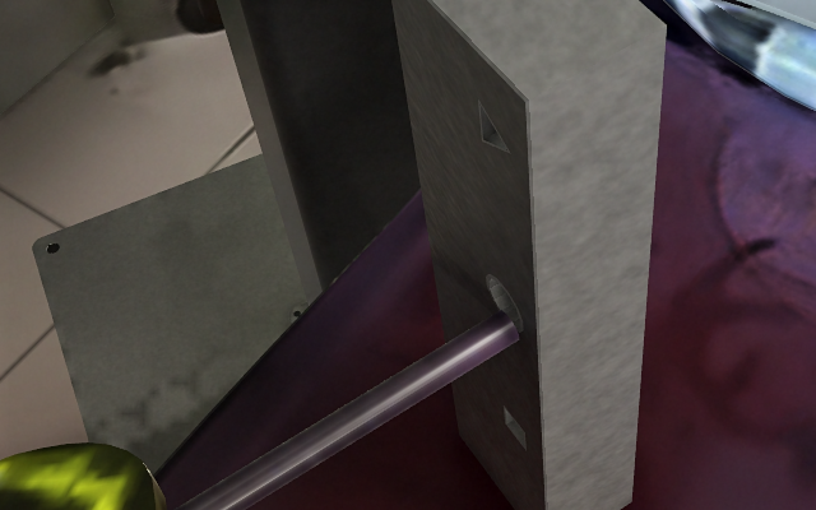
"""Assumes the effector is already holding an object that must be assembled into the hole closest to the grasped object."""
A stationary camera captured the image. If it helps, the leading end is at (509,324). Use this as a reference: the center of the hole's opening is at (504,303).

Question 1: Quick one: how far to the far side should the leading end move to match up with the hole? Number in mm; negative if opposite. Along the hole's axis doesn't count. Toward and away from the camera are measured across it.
-1.4
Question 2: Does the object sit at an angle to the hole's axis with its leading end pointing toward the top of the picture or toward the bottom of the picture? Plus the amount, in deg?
3° up
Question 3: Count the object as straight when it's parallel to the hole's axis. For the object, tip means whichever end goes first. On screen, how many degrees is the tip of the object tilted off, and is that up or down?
3°, up
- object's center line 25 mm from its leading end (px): (416,386)
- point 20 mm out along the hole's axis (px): (428,347)
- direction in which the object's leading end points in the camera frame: [0.82, -0.52, 0.23]
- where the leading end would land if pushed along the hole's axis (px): (513,322)
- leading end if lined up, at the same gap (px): (500,305)
